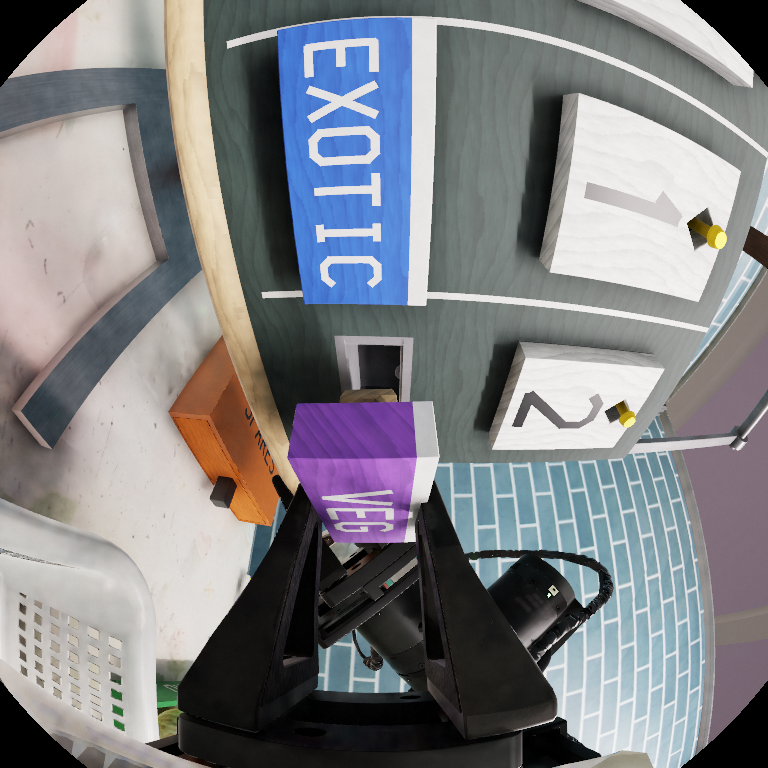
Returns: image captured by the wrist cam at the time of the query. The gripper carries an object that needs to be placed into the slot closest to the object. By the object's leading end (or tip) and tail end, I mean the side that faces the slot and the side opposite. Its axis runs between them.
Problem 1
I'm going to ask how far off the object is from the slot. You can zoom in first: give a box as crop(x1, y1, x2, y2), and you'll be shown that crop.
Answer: crop(240, 300, 550, 610)
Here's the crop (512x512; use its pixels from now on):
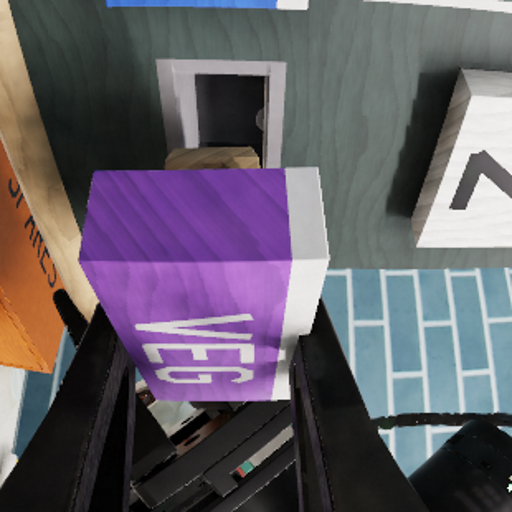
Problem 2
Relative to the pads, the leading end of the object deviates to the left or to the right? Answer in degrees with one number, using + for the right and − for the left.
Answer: 0
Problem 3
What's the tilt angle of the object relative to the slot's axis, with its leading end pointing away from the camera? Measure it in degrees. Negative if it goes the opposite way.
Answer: -5
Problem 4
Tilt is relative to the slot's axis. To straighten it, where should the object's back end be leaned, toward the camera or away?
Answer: It should be leaned toward the camera.
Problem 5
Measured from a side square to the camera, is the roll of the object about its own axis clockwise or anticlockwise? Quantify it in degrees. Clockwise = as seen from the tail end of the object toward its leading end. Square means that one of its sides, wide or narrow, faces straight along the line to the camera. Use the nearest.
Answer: anticlockwise, 3°
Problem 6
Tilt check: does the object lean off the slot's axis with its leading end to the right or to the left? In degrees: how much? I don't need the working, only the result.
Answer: left, 5°
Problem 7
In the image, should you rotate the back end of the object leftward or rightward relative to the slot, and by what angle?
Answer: Leftward, 5°
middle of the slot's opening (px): (223, 144)
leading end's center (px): (217, 200)
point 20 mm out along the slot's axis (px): (216, 208)
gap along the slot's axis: 16.2 mm
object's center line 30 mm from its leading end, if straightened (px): (203, 319)
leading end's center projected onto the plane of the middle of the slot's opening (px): (222, 150)
